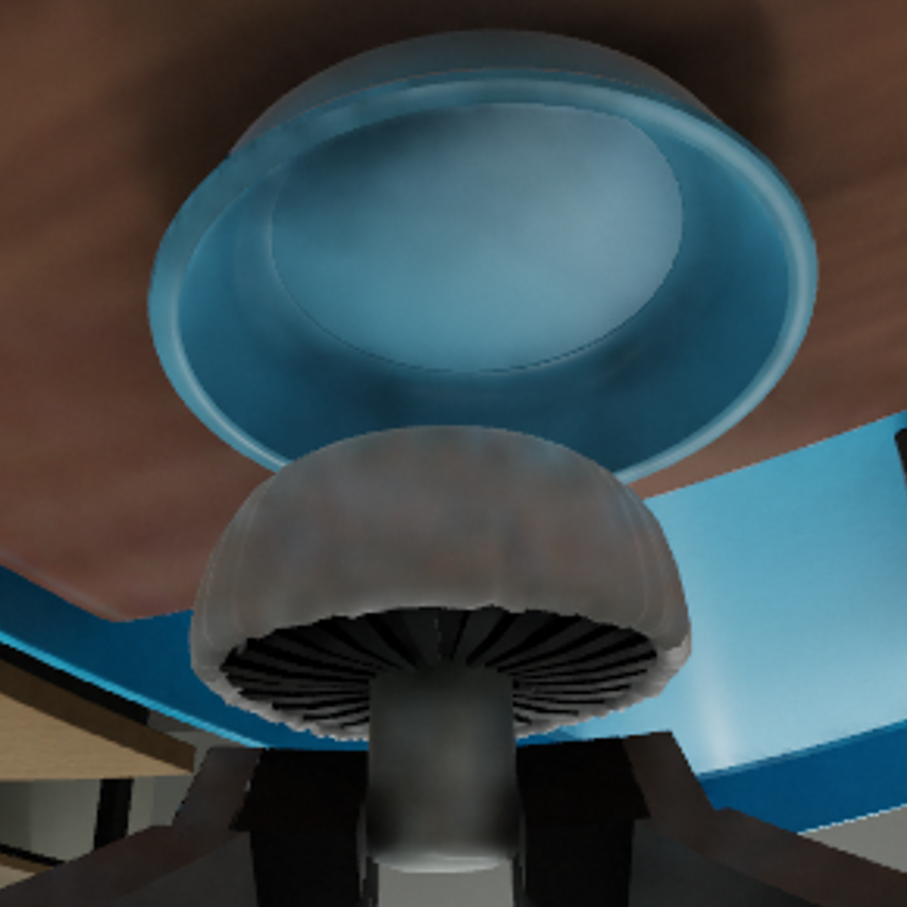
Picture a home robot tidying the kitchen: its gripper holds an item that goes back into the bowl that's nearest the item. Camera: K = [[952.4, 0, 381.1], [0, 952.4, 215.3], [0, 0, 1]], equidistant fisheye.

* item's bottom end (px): [438, 510]
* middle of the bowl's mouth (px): [487, 354]
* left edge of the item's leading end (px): [262, 514]
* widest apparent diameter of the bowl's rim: 616 px
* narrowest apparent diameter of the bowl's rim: 391 px
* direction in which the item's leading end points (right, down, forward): [0.01, -0.70, 0.71]
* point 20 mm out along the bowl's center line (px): [498, 519]
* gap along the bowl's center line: 16.6 mm
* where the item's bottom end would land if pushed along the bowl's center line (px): [435, 377]
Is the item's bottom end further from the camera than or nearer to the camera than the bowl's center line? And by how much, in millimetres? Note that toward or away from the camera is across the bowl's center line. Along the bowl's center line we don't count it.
further, 3.8 mm
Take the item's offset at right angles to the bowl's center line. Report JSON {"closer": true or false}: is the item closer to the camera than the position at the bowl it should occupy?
{"closer": false}
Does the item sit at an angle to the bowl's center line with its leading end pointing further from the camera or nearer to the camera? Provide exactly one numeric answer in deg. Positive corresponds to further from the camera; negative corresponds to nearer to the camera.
-0.3
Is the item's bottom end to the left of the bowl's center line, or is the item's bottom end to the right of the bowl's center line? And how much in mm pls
left, 5.8 mm
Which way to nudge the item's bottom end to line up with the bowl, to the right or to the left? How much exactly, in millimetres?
right, 5.8 mm
